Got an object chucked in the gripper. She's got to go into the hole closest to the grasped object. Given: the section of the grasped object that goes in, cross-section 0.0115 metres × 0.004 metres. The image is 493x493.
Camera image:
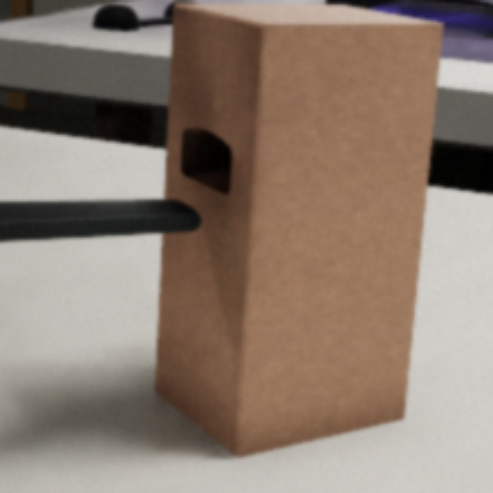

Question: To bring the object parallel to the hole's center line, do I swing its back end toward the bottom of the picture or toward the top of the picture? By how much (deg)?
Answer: Down, 4°
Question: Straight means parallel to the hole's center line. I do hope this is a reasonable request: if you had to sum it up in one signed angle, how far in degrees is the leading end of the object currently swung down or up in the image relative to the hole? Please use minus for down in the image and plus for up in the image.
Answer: -4°
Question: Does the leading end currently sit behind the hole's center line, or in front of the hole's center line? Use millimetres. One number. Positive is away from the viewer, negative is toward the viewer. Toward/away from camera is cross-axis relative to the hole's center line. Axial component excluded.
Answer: -1.1
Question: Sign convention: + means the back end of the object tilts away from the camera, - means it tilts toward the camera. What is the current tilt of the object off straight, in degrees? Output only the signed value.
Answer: +3
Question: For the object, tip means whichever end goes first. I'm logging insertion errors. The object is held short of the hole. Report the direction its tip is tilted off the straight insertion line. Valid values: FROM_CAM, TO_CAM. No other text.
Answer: TO_CAM
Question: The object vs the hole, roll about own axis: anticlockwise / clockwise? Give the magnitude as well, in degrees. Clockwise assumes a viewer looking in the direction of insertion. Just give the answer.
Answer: Clockwise, 1°
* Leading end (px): (192, 214)
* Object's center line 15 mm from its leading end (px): (110, 216)
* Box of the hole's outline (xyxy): [181, 128, 231, 195]
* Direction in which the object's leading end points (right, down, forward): [0.88, 0.00, 0.48]
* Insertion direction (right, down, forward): [0.84, -0.07, 0.53]
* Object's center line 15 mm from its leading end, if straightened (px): (113, 222)
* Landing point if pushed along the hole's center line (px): (213, 211)
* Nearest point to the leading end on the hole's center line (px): (184, 159)
